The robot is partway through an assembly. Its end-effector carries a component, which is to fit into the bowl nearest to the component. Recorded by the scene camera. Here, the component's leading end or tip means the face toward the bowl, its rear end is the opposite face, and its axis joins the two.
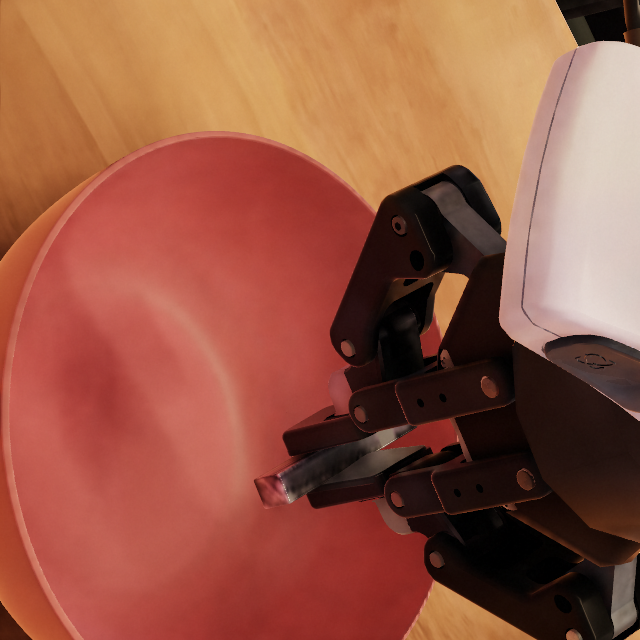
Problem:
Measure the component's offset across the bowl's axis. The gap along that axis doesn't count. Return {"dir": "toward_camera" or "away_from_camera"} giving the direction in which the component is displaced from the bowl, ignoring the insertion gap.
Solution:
{"dir": "away_from_camera"}

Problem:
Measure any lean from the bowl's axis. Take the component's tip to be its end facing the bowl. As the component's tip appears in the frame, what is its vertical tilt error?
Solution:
Tip tilted down

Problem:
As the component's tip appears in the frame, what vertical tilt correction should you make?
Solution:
Tip tilted up

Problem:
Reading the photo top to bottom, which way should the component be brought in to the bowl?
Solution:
Toward the top

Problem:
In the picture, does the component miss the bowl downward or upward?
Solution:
It misses downward in the picture.

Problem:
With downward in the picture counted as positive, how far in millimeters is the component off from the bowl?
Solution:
+10.0 mm
